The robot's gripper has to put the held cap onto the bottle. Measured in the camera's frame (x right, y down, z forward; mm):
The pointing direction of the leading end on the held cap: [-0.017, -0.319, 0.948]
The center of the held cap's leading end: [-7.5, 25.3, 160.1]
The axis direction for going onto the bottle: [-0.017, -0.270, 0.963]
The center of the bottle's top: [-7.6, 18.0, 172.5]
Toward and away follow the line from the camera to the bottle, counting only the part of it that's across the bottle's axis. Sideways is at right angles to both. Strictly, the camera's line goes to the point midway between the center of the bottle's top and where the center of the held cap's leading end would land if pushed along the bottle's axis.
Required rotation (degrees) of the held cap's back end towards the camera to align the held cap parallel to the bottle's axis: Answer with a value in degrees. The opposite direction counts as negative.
2.9
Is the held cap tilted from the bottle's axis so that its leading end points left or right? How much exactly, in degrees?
0.2 deg left
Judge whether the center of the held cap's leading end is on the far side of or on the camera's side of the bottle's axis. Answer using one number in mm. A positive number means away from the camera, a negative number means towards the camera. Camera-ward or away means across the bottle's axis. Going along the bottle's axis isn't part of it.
3.7
